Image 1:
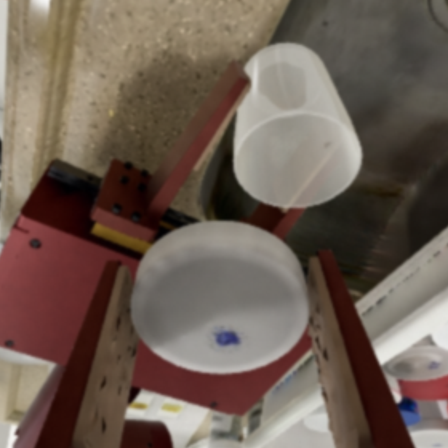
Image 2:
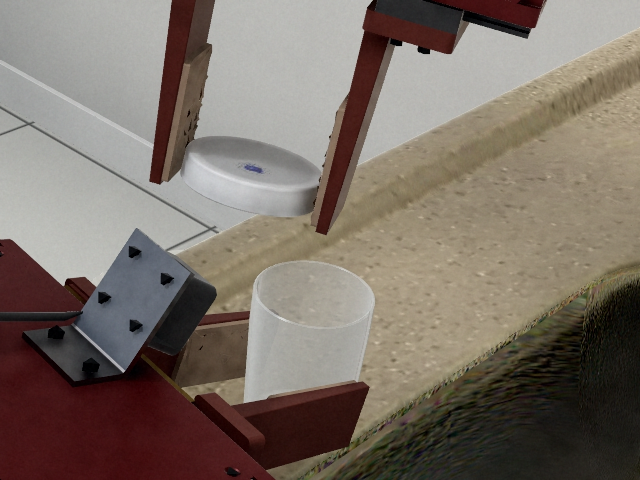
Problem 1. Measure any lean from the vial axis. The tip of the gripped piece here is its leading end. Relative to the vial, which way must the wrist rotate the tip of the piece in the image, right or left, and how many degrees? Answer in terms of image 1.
Right, 4 degrees

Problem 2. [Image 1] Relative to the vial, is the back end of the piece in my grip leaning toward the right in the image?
Yes

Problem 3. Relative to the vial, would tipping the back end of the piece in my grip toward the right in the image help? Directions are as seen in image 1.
No

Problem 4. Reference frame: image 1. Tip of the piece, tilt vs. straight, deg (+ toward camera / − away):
-12°

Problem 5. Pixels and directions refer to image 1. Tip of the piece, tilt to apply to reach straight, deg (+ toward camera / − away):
12°

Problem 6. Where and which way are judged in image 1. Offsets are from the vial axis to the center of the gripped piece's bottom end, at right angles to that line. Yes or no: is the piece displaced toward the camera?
No

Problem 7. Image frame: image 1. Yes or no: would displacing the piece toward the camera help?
Yes

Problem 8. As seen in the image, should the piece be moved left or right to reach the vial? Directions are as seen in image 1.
Right

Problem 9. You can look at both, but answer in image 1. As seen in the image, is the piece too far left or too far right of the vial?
Too far left
